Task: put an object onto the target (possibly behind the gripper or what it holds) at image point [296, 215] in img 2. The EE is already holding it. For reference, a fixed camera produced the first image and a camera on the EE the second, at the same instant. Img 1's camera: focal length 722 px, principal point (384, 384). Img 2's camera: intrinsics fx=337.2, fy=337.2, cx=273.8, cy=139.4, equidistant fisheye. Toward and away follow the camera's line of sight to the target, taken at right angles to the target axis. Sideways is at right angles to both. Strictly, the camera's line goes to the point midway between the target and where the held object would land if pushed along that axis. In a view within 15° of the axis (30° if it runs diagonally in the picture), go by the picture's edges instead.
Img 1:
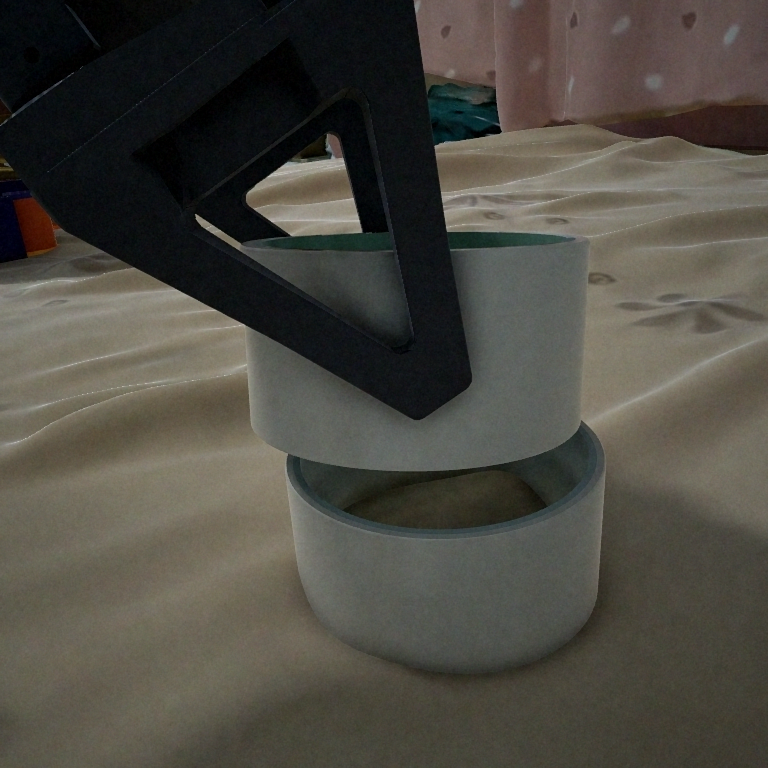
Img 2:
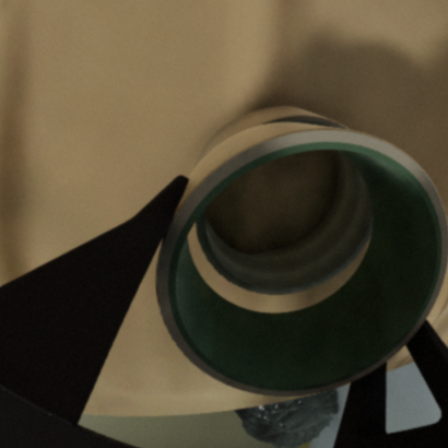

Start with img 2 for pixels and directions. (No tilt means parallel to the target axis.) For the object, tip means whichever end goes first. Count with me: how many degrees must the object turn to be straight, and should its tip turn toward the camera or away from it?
9 degrees, toward the camera.
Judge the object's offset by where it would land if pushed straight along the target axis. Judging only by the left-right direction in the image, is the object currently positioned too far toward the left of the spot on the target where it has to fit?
Yes
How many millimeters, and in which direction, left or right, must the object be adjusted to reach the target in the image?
7.9 mm, right
